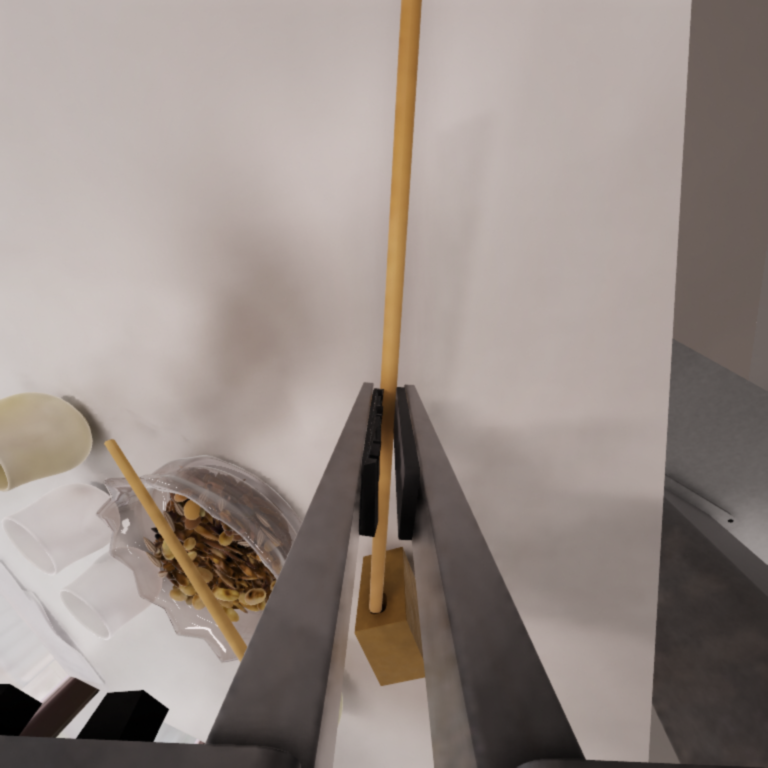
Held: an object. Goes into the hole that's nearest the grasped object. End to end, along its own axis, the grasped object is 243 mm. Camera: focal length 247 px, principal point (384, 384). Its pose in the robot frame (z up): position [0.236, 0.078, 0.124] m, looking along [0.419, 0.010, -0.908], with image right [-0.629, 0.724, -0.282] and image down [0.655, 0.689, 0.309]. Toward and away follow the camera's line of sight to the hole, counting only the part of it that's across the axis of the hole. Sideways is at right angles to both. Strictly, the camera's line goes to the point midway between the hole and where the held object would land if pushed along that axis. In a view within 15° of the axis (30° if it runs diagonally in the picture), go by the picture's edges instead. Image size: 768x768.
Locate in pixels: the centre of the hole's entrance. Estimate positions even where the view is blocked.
(378, 603)
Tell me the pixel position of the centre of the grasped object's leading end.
(375, 606)
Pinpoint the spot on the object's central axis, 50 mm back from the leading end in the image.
(379, 540)
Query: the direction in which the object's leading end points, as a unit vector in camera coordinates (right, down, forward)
[-0.05, 0.94, 0.34]
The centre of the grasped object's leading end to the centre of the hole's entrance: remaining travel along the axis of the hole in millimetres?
2.0 mm
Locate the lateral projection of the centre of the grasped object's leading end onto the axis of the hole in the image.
(376, 600)
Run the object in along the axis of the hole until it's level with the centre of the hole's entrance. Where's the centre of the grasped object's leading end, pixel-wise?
(376, 608)
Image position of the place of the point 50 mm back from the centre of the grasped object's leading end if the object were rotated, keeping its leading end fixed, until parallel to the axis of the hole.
(343, 535)
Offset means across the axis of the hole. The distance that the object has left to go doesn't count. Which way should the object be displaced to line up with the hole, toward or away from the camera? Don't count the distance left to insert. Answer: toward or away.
away
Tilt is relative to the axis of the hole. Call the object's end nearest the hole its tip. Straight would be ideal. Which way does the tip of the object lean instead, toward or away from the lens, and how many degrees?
Away from the lens, 16°
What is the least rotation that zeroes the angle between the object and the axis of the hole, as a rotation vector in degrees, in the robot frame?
[0, 0, 23]
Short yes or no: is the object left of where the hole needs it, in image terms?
Yes
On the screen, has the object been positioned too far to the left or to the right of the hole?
It has been positioned too far to the left.
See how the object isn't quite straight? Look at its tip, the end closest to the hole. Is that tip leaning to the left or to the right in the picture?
Left
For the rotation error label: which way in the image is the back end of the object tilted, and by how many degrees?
Right, 16°
